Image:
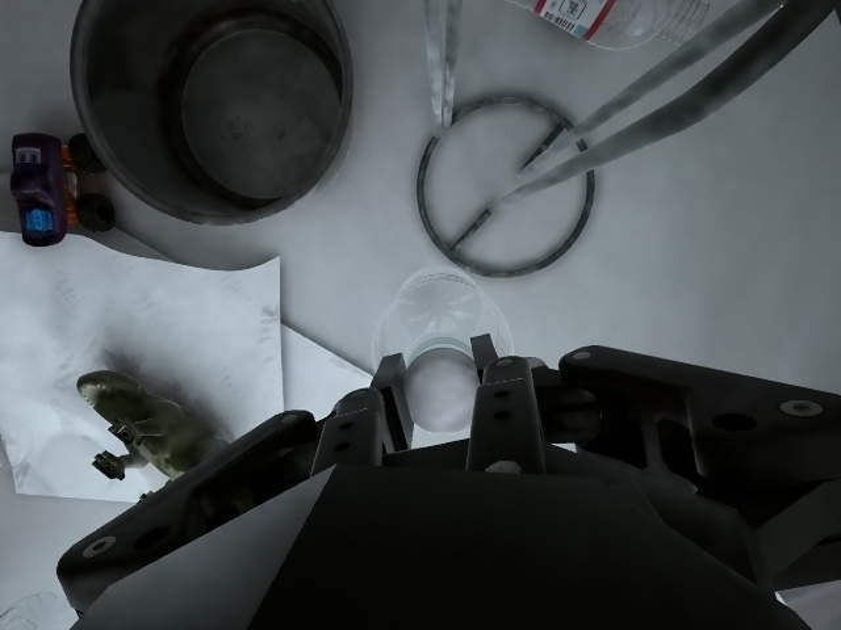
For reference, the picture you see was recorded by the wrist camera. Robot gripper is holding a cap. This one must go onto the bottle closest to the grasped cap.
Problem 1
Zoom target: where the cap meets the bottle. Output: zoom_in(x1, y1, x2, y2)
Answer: zoom_in(360, 330, 500, 470)
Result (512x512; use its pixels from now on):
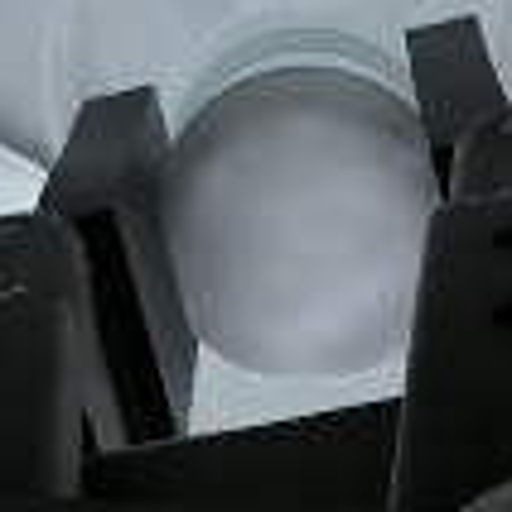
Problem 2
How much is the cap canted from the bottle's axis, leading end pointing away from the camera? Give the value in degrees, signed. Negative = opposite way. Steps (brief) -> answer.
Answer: Leading end at (306, 202)
10 mm back along its center line: (308, 248)
If it were straight, that would be at (309, 237)
The difference has a component of 11.6 px farther from the camera
At about 10.73 px/mm, that's 11.6 / 10.73 = 1.1 mm
Its back end leans asin(1.1 / 10) = 6° that way, so its leading end points closer to the camera
Answer: -6
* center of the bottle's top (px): (306, 166)
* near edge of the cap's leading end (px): (295, 65)
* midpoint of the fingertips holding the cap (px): (299, 145)
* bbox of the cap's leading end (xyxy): [161, 66, 452, 331]
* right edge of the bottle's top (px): (448, 156)
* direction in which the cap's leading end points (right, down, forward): [0.03, -0.27, 0.96]
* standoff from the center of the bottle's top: 10.5 mm
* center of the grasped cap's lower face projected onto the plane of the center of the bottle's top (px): (304, 170)
